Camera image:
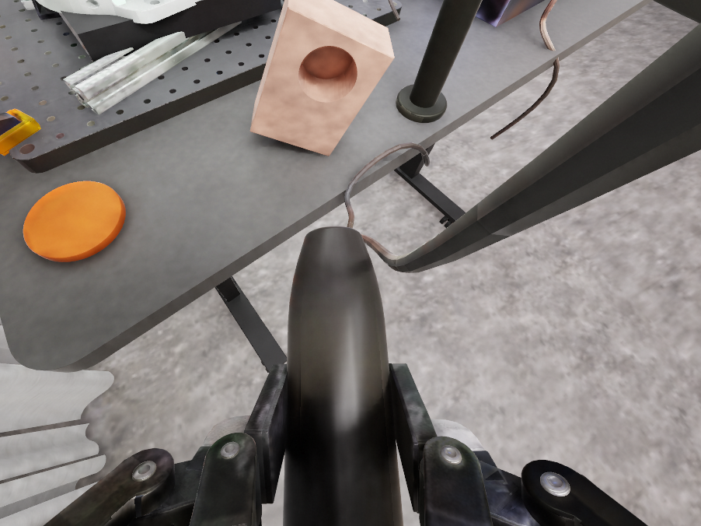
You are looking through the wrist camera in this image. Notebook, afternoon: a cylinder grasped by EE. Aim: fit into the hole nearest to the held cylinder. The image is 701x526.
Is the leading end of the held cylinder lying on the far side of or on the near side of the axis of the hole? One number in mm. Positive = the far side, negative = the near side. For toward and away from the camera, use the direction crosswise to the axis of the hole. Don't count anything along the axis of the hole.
-8
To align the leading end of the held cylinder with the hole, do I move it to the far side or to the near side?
Far side
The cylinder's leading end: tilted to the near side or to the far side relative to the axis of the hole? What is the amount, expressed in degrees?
10° to the near side
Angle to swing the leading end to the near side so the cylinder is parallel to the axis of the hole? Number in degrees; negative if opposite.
-10
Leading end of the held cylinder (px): (332, 234)
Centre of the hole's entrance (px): (327, 76)
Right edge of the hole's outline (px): (357, 74)
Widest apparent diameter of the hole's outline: 59 px
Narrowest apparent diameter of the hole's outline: 56 px
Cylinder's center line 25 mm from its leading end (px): (334, 290)
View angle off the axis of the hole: 33°
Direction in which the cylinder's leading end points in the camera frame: [0.00, -0.93, 0.36]
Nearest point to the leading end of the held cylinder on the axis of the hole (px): (331, 242)
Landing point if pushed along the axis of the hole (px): (328, 65)
